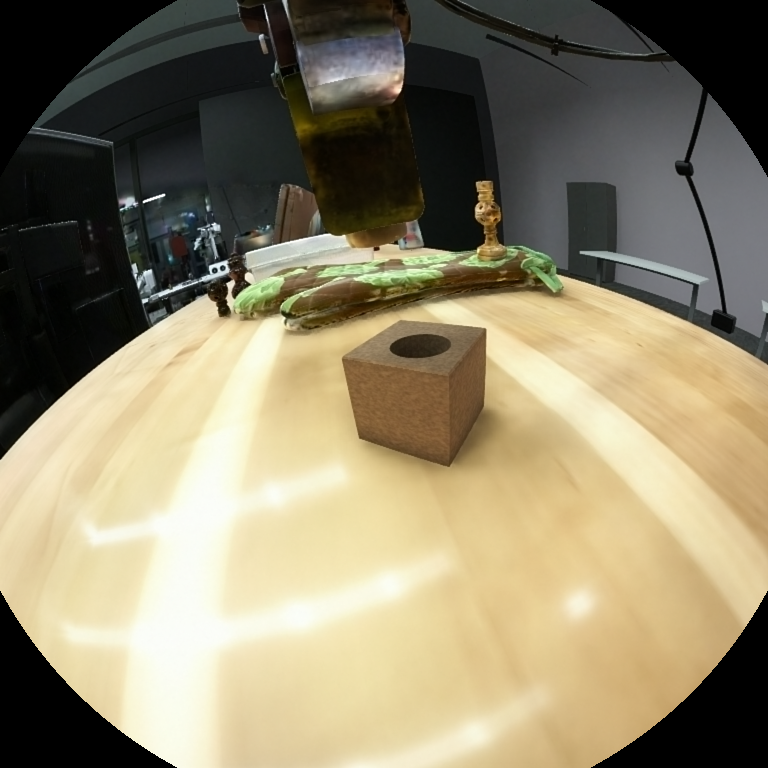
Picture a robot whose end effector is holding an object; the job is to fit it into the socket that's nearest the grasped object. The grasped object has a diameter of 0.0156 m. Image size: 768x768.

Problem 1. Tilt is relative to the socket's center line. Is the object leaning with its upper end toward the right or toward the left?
Its upper end is leaning toward the left.

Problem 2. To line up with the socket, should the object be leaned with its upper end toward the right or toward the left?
Its upper end should be leaned toward the right.

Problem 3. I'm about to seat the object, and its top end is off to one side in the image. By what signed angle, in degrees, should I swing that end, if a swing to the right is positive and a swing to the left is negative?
4°

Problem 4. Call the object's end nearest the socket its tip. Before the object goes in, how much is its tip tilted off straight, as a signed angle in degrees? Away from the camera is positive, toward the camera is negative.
+13°

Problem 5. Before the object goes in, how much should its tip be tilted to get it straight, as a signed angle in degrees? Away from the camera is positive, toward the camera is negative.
-13°

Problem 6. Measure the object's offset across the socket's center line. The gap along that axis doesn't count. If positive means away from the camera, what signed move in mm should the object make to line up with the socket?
-3 mm

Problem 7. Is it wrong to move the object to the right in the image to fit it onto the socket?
No

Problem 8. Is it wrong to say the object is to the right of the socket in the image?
Yes
